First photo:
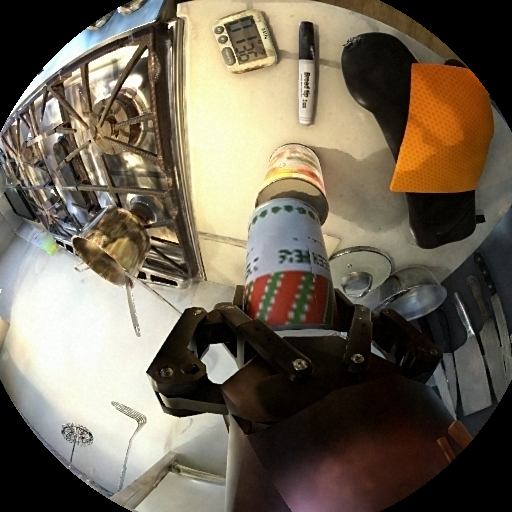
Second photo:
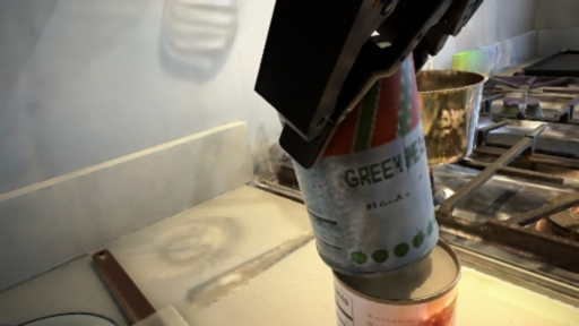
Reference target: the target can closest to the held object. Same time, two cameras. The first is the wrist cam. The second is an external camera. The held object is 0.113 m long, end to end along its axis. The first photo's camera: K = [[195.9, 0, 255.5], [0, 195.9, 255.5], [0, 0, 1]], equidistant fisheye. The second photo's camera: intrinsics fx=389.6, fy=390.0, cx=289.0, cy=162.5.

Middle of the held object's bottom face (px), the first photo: (283, 226)
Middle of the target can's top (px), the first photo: (291, 210)
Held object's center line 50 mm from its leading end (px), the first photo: (287, 267)
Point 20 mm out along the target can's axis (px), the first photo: (290, 223)
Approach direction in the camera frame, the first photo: [0.18, -0.76, 0.62]
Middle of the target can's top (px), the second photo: (393, 257)
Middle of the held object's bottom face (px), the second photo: (375, 235)
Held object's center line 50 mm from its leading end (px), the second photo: (359, 164)
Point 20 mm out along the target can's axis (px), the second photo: (392, 228)
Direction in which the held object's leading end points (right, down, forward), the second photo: [0.27, 0.88, 0.40]
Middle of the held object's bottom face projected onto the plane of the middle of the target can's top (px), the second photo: (375, 246)
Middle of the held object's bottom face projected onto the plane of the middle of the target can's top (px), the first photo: (284, 221)
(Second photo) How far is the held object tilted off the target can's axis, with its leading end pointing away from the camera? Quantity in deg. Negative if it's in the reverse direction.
6
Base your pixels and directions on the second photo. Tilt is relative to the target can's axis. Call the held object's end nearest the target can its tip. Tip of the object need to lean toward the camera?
Yes
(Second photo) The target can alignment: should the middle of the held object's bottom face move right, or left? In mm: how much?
Right, 10.3 mm
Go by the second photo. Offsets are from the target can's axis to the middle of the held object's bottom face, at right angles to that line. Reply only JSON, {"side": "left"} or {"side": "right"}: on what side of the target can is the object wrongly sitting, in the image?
{"side": "left"}
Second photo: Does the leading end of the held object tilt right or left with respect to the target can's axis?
Right
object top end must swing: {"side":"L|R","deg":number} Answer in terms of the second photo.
{"side":"R","deg":8}
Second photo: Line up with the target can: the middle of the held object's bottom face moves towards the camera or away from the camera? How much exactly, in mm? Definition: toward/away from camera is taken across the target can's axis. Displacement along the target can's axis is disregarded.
Towards, 12.0 mm
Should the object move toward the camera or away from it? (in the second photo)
toward
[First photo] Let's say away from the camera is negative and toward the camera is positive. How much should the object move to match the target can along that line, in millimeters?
+14.6 mm
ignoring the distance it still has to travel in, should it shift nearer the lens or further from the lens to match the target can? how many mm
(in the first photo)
nearer the lens, 14.6 mm
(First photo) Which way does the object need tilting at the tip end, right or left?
Right
